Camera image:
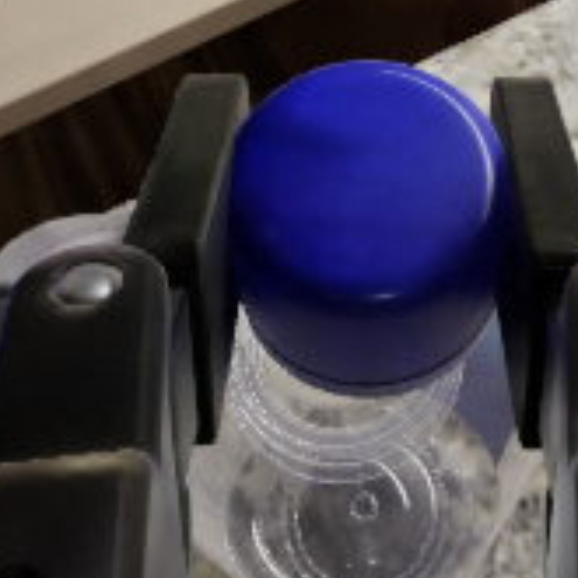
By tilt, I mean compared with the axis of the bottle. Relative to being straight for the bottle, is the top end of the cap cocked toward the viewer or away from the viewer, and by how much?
Away from the viewer, 6°

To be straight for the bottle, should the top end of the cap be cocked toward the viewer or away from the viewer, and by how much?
Toward the viewer, 6°

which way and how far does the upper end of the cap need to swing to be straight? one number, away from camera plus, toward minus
-6°

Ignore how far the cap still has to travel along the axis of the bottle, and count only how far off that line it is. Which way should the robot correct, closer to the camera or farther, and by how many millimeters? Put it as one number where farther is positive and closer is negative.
+0.8 mm

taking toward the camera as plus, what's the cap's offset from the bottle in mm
+0.8 mm

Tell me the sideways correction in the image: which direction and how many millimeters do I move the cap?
Left, 4.7 mm

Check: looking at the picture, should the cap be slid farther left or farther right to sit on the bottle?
Farther left
